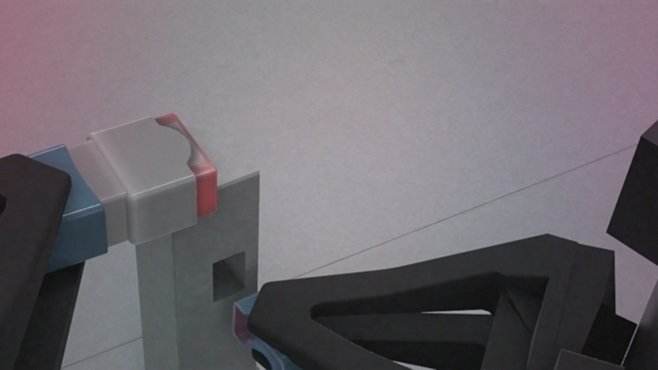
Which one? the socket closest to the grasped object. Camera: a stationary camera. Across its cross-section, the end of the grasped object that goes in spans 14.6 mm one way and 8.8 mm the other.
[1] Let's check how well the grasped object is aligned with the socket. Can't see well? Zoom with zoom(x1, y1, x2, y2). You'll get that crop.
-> zoom(130, 150, 350, 370)
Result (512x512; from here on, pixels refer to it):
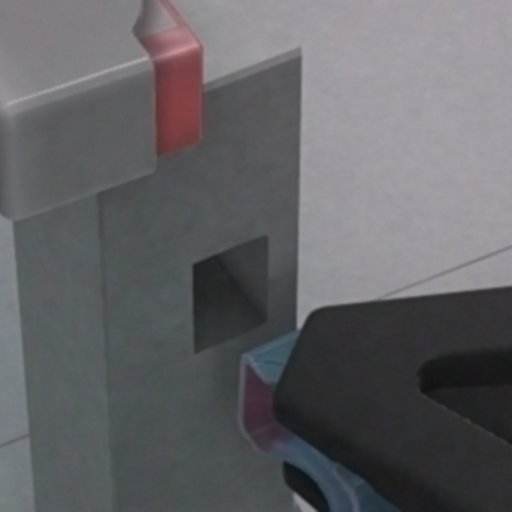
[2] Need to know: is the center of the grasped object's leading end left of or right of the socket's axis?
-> left
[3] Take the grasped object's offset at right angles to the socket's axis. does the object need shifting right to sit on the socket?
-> yes
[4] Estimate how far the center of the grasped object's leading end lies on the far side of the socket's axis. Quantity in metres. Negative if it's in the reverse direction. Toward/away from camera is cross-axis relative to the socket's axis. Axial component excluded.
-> +0.0007
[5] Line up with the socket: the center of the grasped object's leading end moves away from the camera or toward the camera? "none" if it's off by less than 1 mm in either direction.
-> none
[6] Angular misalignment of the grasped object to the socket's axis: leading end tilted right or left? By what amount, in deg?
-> left, 2.5°
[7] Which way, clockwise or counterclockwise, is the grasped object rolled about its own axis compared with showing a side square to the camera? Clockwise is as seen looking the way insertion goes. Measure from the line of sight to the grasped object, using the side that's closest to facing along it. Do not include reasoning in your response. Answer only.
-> clockwise
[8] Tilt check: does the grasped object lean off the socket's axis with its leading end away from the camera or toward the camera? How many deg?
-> toward, 4.9°
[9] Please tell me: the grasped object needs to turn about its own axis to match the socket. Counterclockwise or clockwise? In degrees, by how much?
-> clockwise, 0.1°
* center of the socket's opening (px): x=230, y=294
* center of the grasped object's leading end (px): x=270, y=371
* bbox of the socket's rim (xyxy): [192, 232, 268, 355]
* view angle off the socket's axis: 54.3°
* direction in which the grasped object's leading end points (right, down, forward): [-0.59, -0.63, 0.51]
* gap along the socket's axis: 0.0114 m
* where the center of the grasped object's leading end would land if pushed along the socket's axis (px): x=221, y=305
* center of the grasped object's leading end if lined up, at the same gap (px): x=279, y=360
